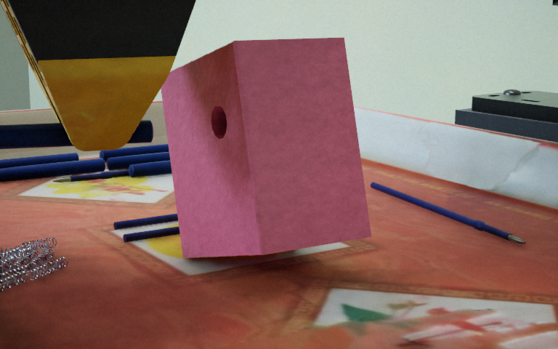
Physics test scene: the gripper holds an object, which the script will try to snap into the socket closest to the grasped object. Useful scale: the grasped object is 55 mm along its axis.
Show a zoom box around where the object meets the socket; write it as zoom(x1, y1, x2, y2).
zoom(110, 40, 260, 190)
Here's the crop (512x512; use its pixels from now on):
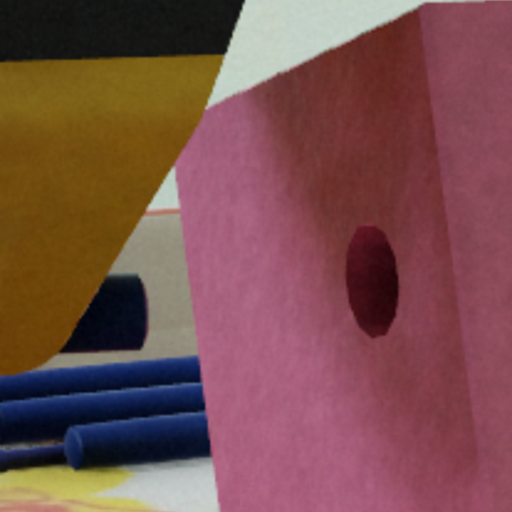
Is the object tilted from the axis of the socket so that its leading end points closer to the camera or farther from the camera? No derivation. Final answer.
closer
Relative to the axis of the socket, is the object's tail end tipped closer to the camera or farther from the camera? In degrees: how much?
farther, 11.7°
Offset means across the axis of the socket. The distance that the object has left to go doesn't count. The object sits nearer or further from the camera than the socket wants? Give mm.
Further, 3 mm.
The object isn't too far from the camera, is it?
Yes, it is.
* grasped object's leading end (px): (143, 311)
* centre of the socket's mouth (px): (371, 280)
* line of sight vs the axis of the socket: 62.7°
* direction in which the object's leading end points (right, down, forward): [0.94, -0.06, 0.33]
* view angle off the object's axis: 78.6°
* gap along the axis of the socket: 21 mm
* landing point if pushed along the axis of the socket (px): (358, 293)
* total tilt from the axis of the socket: 11.9°
